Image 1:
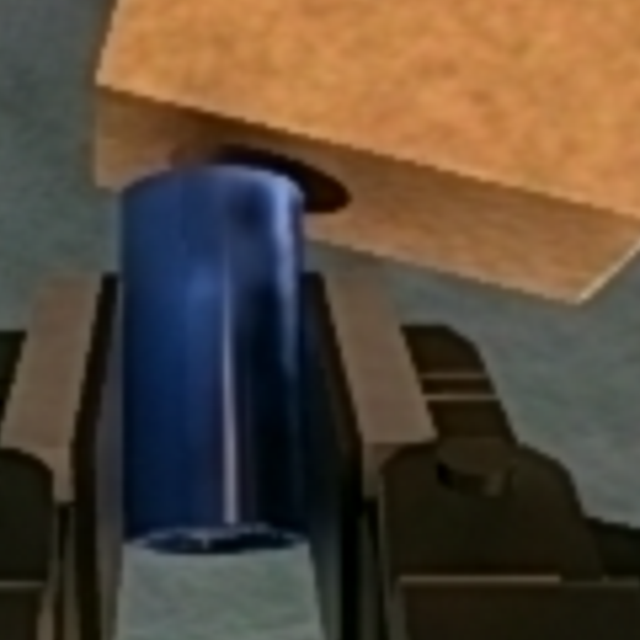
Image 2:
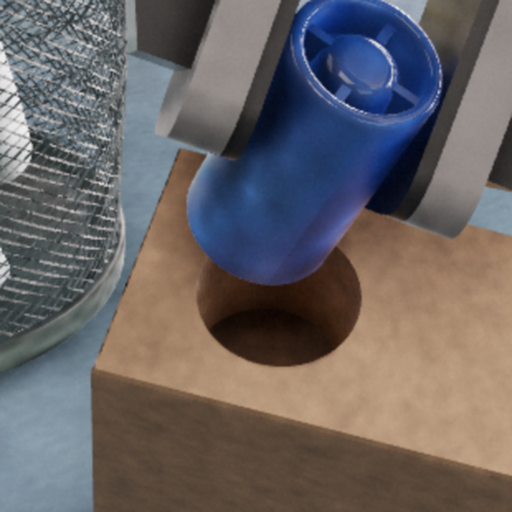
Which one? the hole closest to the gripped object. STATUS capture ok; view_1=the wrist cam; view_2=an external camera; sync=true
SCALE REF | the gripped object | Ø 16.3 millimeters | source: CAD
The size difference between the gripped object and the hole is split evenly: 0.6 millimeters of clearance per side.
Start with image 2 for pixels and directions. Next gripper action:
Swing the gripped object's rear end 15 degrees left, pivoting on its leading end. Shift the gripped object 3.3 mm right and 6.2 mm closer to the camera. Then guide it straight in.

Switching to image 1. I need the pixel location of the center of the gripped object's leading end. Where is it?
(208, 195)

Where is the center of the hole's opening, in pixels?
(257, 180)

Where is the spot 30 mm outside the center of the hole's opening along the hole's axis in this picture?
(181, 501)

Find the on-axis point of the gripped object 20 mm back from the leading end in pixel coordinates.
(214, 420)

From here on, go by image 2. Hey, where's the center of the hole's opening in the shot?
(279, 293)

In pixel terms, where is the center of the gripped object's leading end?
(260, 218)

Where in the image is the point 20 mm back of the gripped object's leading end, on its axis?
(328, 116)

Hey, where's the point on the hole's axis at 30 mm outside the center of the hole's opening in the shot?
(309, 123)

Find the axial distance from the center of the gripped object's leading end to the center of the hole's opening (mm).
4.3

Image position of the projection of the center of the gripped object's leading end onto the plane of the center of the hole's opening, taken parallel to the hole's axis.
(257, 240)

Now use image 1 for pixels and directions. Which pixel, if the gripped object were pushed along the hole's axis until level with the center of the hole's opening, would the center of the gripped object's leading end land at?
(219, 150)

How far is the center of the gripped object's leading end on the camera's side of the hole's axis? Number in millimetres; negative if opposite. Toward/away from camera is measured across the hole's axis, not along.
5.8
